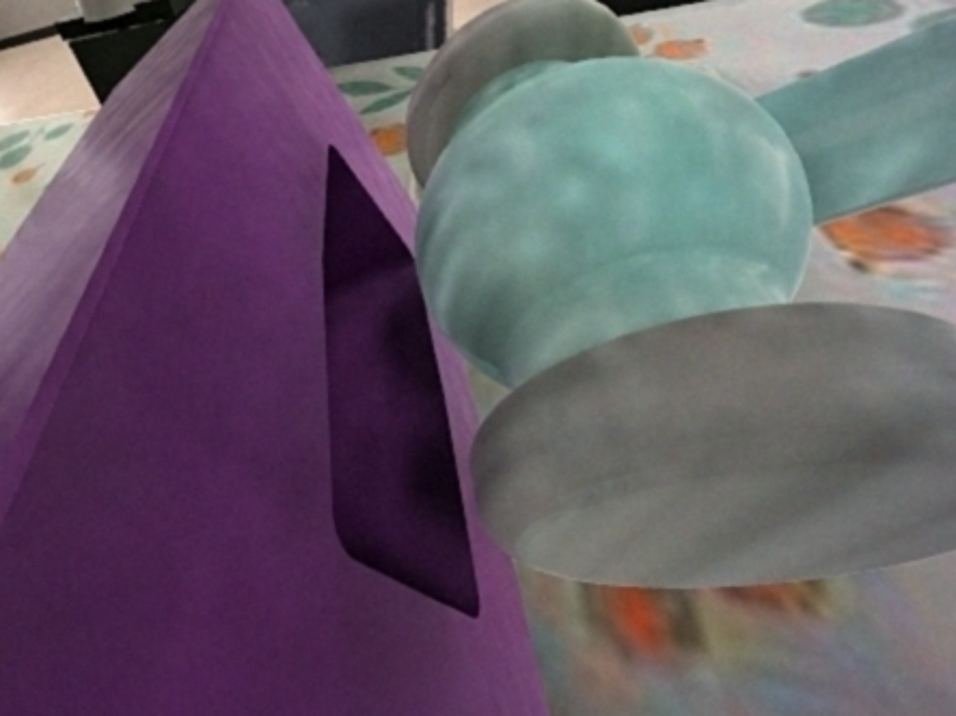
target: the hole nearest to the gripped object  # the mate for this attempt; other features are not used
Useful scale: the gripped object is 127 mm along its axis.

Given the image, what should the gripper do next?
Tilt the gripped object's tail end 4.0 degrees up in the image and 3.4 degrees closer to the camera, pivoting on its leading end. Shift the gripped object 4.1 mm down in the image and 4.0 mm farther from the camera. Then slide it straight in.

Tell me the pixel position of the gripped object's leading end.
(424, 293)

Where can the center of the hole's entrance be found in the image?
(392, 337)

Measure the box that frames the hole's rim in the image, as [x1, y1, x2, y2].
[321, 130, 489, 626]

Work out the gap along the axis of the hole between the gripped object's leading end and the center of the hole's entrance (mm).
8.2 mm

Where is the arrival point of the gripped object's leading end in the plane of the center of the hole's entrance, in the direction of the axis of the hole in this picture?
(373, 316)
